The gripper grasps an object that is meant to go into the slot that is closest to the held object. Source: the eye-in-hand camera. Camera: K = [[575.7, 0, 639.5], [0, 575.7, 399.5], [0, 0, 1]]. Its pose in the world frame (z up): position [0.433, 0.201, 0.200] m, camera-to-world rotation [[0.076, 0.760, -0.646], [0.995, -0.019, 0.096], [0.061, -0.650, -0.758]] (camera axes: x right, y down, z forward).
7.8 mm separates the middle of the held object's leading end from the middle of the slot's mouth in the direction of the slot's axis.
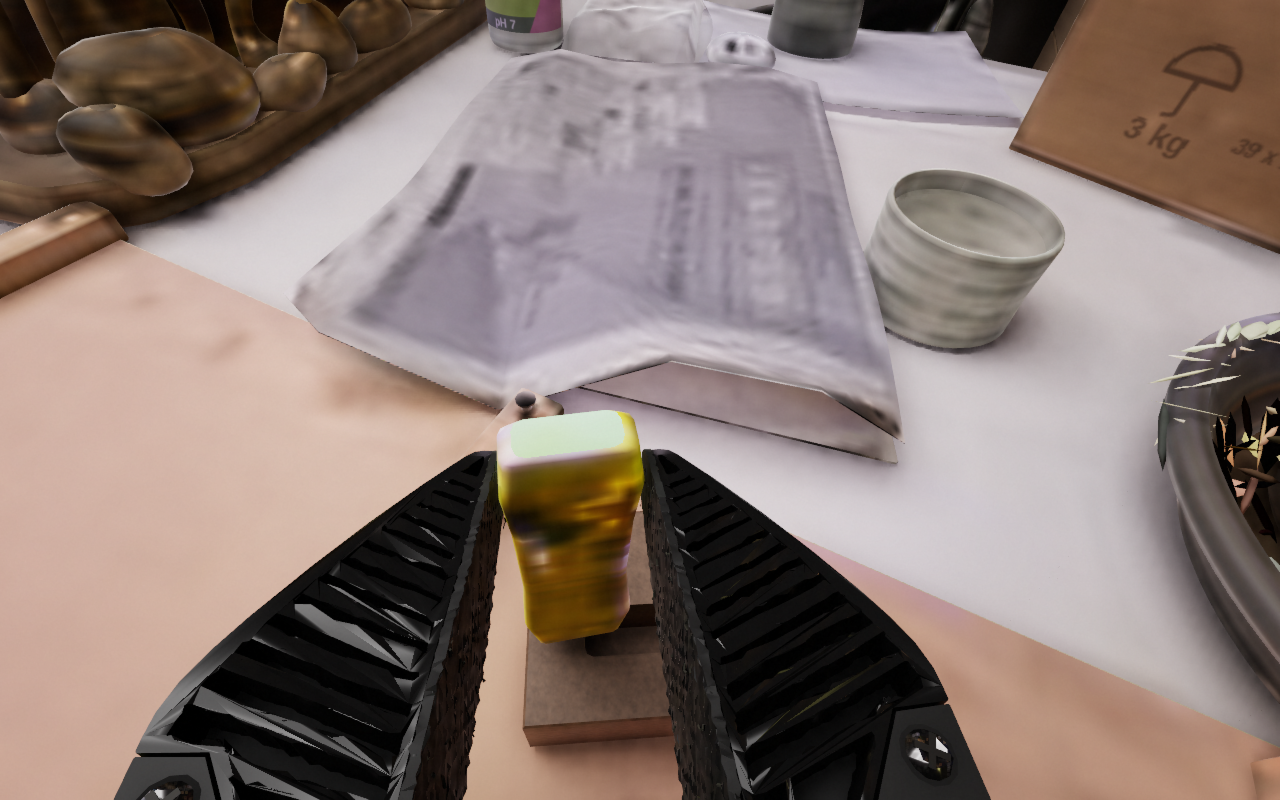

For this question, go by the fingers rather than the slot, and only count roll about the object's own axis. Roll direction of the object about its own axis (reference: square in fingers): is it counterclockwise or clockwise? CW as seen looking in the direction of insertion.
counterclockwise
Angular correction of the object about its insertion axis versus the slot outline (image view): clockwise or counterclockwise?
clockwise
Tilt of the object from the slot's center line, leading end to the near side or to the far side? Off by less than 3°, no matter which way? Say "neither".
far side
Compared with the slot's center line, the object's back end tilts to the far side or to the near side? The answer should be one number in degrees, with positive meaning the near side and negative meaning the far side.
4
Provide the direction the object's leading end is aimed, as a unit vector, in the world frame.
[-0.07, -0.01, -1.00]
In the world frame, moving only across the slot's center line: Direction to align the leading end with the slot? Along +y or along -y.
+y
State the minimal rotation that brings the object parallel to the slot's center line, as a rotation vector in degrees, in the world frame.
[0, -4, 0]
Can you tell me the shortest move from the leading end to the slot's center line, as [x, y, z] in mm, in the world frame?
[-0.1, 17.2, 0.0]
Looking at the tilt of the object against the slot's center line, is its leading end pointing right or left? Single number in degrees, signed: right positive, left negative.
-1
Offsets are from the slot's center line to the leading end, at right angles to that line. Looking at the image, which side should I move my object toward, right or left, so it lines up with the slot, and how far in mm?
Right, 17.1 mm
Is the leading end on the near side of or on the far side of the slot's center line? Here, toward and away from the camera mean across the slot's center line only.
near side
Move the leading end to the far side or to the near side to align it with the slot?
far side
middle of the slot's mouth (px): [638, 628]
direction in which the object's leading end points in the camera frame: [-0.07, 0.59, 0.80]
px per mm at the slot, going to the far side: 3.5
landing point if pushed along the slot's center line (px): [578, 632]
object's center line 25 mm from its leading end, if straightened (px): [575, 586]
